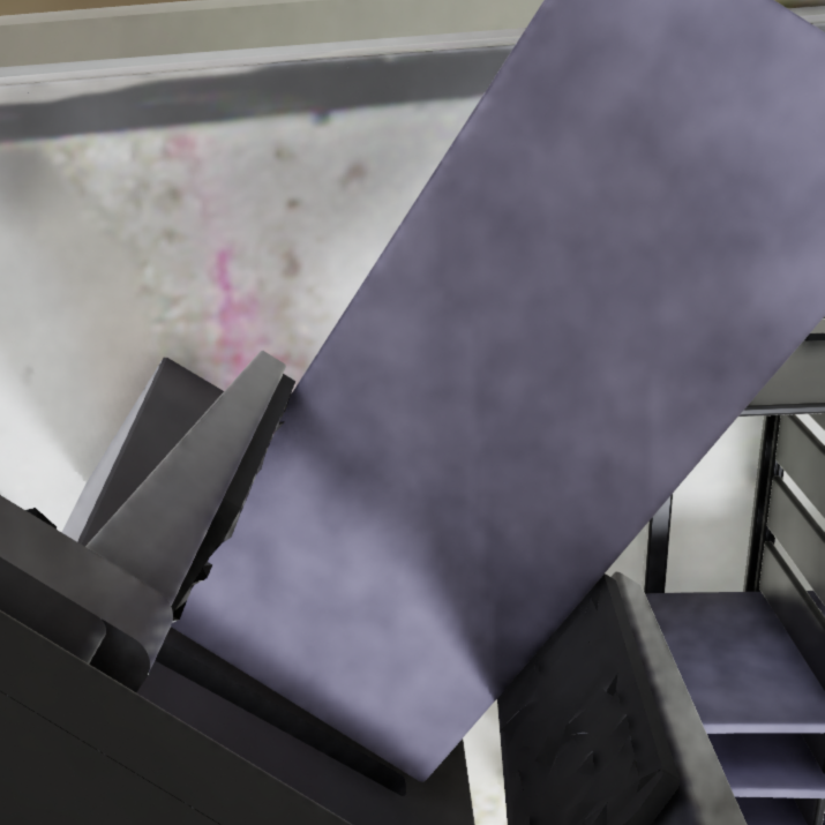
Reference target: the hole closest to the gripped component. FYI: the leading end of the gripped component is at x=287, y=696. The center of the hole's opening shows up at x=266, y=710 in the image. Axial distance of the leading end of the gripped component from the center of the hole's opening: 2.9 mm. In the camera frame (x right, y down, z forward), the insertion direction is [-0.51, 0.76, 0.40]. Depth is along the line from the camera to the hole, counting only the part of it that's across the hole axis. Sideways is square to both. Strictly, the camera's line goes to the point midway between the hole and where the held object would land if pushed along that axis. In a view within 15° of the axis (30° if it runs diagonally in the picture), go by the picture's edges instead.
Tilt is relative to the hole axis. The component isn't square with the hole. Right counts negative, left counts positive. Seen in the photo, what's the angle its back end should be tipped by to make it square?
-1.7°
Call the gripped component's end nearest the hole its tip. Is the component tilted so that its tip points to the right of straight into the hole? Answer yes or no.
yes
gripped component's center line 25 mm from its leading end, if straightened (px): x=384, y=575
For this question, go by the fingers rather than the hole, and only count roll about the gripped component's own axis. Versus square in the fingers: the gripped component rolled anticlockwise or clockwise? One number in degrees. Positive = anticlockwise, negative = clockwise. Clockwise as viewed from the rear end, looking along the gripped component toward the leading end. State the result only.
-1.2
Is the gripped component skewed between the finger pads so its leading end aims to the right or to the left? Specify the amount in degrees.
0.3° right
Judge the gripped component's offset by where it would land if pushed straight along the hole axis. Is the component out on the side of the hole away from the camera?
Yes
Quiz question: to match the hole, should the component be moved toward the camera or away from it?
Toward it
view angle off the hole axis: 55.9°
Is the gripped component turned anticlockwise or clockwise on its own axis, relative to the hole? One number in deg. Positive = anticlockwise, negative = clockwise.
-7.2
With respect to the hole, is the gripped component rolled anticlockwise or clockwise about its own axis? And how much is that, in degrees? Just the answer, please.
7.2° clockwise
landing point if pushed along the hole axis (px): x=277, y=709
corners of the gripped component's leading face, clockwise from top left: x=159, y=610, x=418, y=771, x=417, y=783, x=154, y=619
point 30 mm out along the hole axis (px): x=383, y=564
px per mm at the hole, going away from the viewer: 3.9
